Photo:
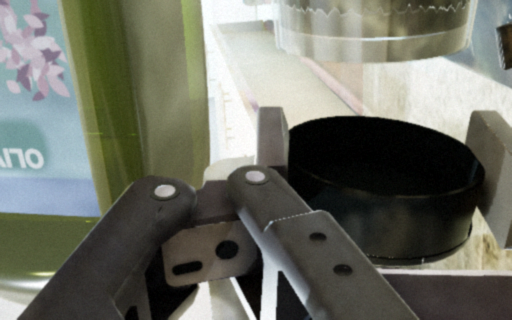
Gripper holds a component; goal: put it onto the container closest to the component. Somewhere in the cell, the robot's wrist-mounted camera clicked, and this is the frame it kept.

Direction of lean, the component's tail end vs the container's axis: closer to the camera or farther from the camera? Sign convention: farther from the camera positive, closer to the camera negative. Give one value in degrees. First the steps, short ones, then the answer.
Leading end at (379, 150)
10 mm back along its center line: (374, 183)
If it were straight, that would be at (378, 184)
The difference has a component of 0.3 px farther from the camera
At about 1.51 px/mm, that's 0.3 / 1.51 = 0.2 mm
Its tail end leans asin(0.2 / 10) = 1° that way, so its leading end points closer to the camera
Answer: 1
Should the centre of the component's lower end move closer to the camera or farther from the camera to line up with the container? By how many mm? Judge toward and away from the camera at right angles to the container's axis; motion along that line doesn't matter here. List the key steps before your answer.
Leading end at (379, 150), container at (370, 42)
Gap along the axis ≈ 28.7 mm
Pushed straight on, it lands at (382, 44)
Its miss has a component of 2.3 px closer to the camera
Scale that way ≈ 0.8 px/mm
Offset = 2.3 / 0.8 = 2.9 mm
Answer: Farther, 2.9 mm
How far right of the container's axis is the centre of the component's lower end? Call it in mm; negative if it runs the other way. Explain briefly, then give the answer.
Leading end at (379, 150), container at (370, 42)
Gap along the axis ≈ 28.7 mm
Pushed straight on, it lands at (382, 44)
Its miss has a component of 12.4 px right
Scale that way ≈ 4.01 px/mm
Offset = 12.4 / 4.01 = 3.1 mm
Answer: 3.1
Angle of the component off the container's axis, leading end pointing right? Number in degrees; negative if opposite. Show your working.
Leading end at (379, 150)
10 mm back along its center line: (374, 183)
If it were straight, that would be at (378, 184)
The difference has a component of 4.3 px left
At about 3.68 px/mm, that's 4.3 / 3.68 = 1.2 mm
Its tail end leans asin(1.2 / 10) = 7° that way, so its leading end points right
Answer: 7
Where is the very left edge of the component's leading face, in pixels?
(279, 138)
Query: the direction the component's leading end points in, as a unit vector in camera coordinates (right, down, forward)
[0.05, -0.91, -0.42]
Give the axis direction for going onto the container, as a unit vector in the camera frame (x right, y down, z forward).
[-0.06, -0.92, -0.38]
